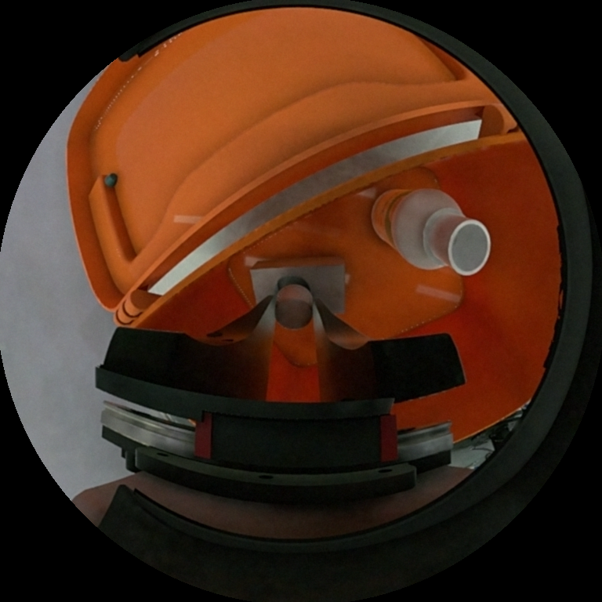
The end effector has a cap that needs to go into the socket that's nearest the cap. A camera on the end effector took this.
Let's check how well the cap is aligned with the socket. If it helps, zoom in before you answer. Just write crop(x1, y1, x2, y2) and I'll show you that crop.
crop(240, 250, 340, 350)
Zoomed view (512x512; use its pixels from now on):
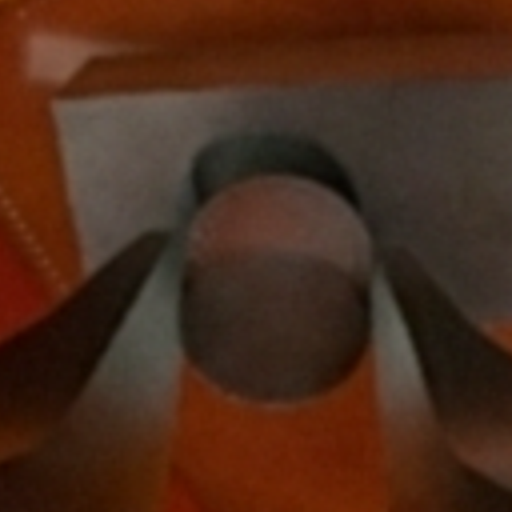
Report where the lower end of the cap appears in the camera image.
[278, 258]
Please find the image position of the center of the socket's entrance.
[267, 214]
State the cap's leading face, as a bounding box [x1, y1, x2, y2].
[187, 175, 370, 335]
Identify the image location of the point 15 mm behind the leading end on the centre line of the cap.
[274, 311]
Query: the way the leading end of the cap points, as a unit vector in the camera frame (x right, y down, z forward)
[0.01, -0.49, 0.87]
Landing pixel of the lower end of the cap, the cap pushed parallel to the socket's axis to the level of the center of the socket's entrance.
[282, 243]
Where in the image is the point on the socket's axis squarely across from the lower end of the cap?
[262, 229]
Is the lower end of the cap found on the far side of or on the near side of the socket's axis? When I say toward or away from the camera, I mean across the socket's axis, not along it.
far side
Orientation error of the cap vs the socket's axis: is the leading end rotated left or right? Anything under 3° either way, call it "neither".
left
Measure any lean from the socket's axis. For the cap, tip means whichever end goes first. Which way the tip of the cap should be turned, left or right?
It should be turned to the right.
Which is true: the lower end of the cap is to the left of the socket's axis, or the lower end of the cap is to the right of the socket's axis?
right
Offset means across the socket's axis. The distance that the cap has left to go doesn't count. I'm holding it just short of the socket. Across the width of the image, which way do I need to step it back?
To the left.
